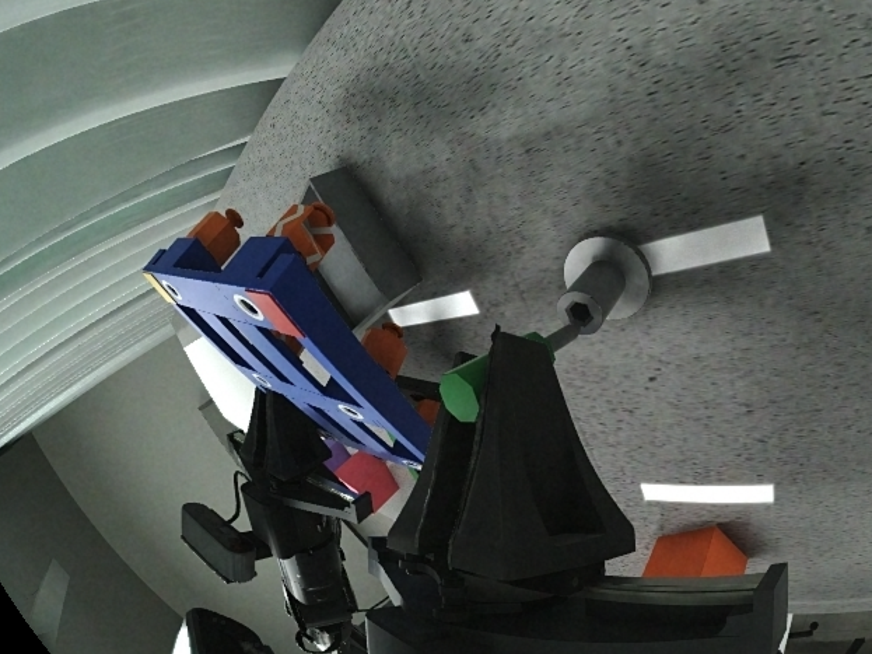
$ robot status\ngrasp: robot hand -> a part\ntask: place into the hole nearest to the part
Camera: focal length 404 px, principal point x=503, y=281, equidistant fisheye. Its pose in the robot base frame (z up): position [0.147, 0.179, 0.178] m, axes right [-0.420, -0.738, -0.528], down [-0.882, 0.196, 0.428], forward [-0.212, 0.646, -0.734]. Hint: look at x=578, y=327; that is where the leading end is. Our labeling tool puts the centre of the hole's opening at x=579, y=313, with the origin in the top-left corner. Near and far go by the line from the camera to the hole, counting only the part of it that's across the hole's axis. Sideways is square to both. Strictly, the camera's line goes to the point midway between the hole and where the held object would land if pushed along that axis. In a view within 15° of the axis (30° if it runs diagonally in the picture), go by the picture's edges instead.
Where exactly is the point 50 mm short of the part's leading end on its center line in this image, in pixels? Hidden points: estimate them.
x=504, y=371
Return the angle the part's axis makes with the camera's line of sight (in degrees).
35°
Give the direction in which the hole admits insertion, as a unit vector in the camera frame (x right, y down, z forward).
[0.53, -0.43, 0.73]
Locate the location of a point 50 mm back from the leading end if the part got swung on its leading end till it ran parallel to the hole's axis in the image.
x=520, y=402
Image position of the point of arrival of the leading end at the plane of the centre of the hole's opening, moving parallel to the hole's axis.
x=582, y=322
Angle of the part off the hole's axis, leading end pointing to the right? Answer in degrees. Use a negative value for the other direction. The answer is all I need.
+12
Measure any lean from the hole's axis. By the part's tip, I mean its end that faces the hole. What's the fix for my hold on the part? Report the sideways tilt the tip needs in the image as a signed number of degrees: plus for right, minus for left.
-12°
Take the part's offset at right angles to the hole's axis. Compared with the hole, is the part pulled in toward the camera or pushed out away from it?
Pushed out
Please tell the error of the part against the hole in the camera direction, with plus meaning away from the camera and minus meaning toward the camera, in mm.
+2.3 mm
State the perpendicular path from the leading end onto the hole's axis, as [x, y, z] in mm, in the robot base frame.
[4.1, 0.1, 0.0]
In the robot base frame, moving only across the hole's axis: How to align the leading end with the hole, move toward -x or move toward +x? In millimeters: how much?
+x, 4.1 mm
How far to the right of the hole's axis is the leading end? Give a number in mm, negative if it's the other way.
+3.4
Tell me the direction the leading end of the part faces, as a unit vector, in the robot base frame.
[-0.24, -0.02, -0.97]
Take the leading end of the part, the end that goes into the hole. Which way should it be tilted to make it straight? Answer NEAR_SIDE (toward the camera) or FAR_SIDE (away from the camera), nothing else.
NEAR_SIDE
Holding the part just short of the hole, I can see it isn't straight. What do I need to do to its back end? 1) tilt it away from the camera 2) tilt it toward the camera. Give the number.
1
